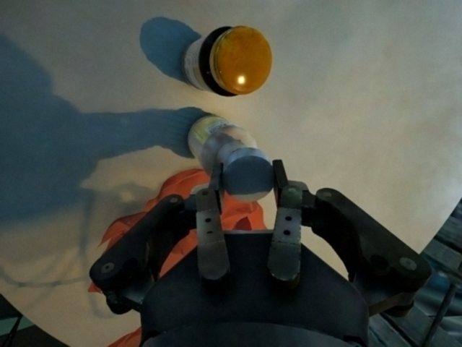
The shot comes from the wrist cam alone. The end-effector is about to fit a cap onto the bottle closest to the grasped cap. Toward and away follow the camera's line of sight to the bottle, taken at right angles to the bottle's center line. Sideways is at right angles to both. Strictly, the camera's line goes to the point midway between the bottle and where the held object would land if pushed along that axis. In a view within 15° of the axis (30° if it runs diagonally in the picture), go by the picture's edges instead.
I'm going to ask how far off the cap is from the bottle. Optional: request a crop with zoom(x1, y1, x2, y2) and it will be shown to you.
zoom(200, 130, 300, 230)
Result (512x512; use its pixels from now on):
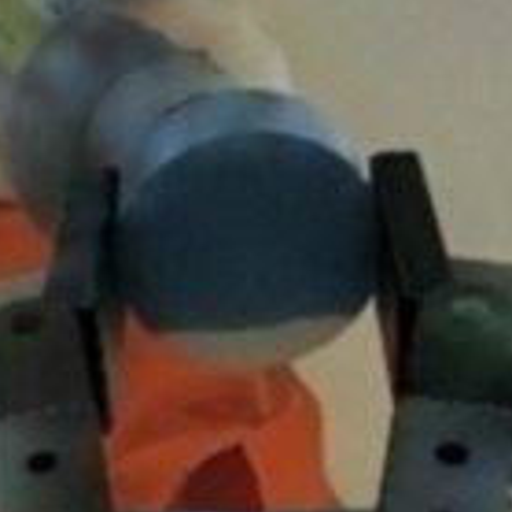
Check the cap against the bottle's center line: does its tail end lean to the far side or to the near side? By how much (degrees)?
10° to the near side
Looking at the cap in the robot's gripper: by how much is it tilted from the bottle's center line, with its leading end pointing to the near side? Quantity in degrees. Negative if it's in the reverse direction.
-10
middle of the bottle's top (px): (212, 182)
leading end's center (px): (240, 207)
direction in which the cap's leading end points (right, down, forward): [-0.04, -0.47, 0.88]
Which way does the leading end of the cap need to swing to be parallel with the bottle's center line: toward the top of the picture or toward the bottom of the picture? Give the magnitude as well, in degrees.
16° down
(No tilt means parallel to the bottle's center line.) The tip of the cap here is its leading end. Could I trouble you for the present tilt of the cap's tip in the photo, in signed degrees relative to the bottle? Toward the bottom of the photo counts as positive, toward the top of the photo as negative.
-16°
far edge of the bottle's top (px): (271, 233)
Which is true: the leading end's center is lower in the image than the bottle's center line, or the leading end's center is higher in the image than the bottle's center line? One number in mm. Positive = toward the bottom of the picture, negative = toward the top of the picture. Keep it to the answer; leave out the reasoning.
0
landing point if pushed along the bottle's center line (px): (212, 182)
